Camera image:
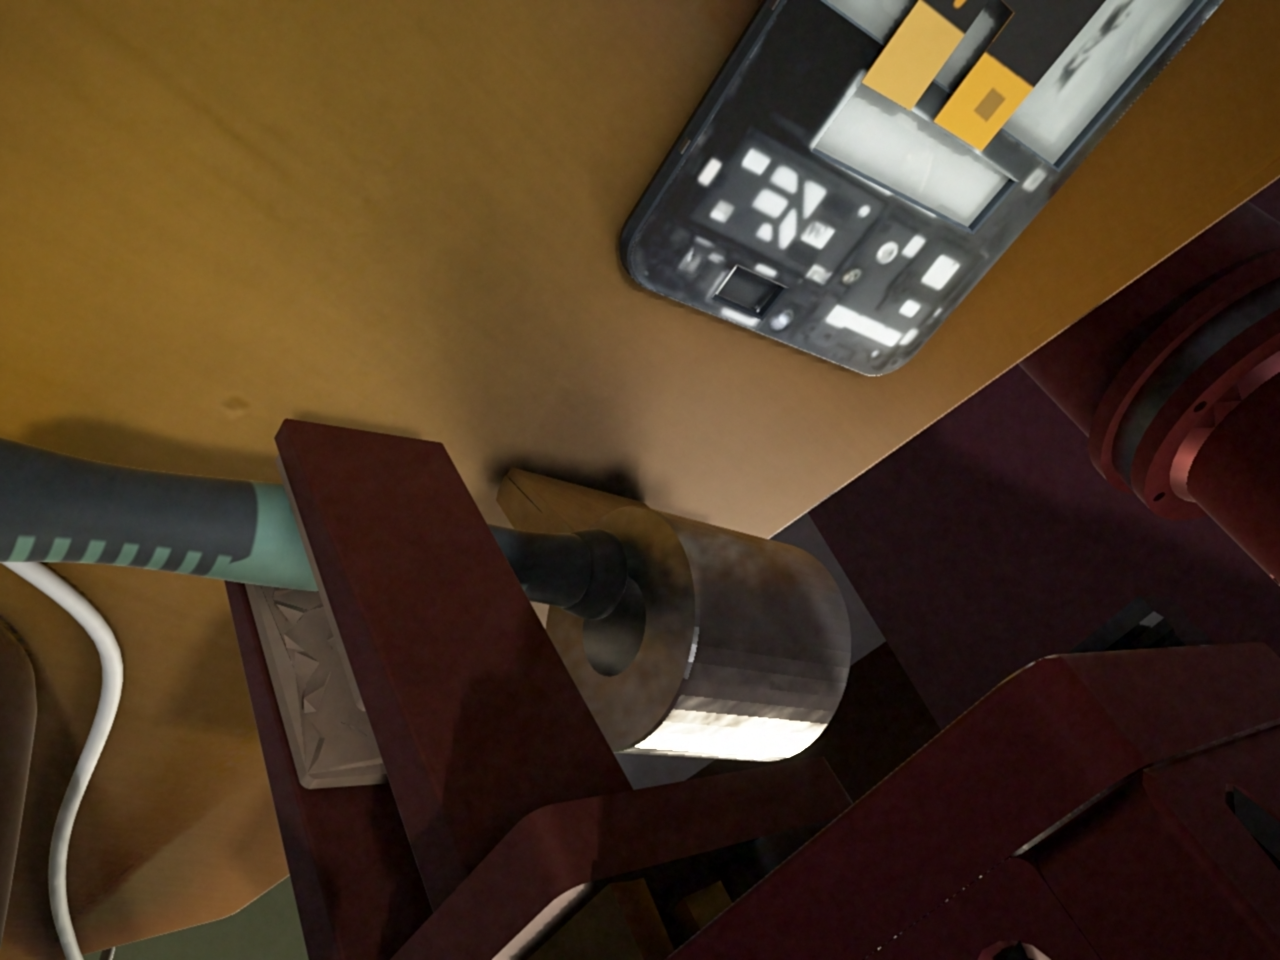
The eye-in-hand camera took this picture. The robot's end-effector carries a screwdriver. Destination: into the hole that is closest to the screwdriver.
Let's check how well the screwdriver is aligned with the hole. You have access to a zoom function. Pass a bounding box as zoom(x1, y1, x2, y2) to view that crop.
zoom(410, 400, 710, 700)
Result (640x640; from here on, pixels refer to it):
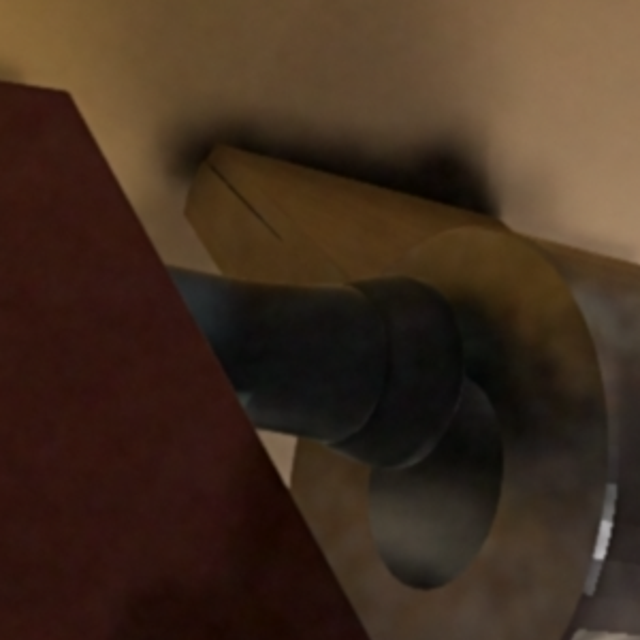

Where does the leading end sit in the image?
(420, 374)

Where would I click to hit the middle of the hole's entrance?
(433, 479)

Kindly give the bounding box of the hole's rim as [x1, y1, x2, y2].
[368, 372, 502, 590]

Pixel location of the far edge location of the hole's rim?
(370, 466)

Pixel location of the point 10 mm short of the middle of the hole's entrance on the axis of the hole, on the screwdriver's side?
(325, 462)

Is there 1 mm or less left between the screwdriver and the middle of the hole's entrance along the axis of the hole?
yes

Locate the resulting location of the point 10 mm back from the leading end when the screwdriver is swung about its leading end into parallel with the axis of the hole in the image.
(314, 353)

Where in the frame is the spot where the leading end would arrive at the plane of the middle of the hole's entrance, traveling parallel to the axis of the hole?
(420, 374)

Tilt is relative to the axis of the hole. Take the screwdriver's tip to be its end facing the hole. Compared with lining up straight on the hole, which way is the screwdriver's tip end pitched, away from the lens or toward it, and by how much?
Away from the lens, 4°

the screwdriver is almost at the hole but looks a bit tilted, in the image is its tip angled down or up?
its tip is angled up.

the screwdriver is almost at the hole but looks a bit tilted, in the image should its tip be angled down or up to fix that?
its tip should be angled down.

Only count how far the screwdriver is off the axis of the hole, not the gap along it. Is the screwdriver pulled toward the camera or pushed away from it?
pushed

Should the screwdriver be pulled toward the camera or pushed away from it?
pulled

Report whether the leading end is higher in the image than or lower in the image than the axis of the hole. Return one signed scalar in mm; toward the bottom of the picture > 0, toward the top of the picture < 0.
-7.7

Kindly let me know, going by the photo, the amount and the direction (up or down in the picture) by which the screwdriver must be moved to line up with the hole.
Down, 7.7 mm

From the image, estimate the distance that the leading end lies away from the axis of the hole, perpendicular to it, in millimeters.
8.7 mm
